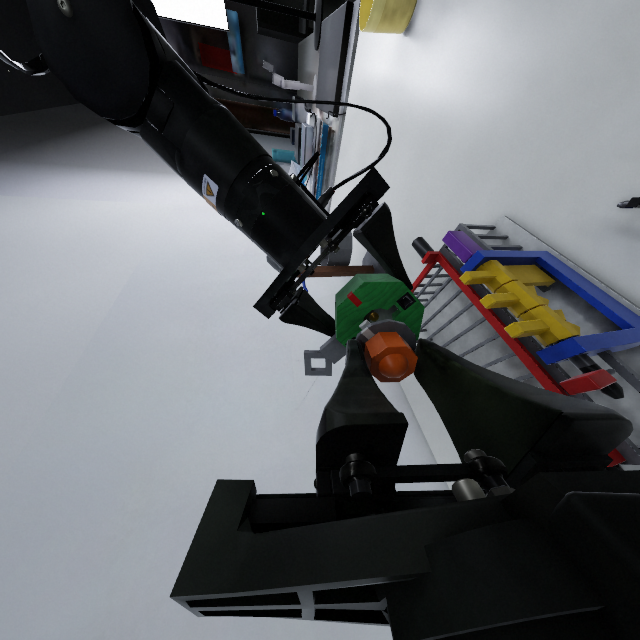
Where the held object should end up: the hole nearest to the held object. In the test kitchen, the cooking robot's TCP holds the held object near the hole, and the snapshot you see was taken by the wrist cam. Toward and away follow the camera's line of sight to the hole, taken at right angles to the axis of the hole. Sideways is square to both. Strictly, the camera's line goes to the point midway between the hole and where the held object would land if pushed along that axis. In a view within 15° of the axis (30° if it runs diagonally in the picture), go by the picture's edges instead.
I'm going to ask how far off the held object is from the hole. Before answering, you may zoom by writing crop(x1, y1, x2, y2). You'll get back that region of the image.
crop(310, 260, 430, 380)
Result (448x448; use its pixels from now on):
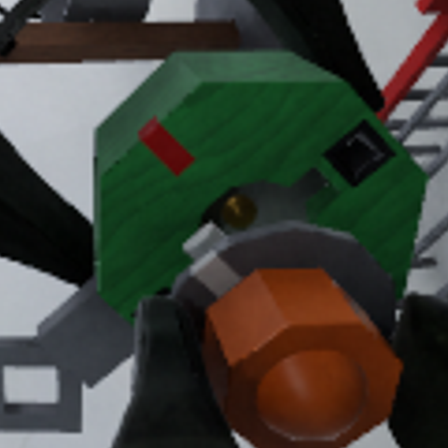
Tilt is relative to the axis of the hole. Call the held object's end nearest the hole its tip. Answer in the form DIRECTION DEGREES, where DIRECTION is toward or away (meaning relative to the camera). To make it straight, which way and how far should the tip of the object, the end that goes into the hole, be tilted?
away 4.8
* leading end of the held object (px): [253, 285]
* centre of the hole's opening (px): [256, 238]
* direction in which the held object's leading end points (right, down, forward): [0.00, -0.44, 0.90]
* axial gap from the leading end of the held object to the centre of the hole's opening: 14.0 mm
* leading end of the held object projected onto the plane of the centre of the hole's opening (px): [237, 256]
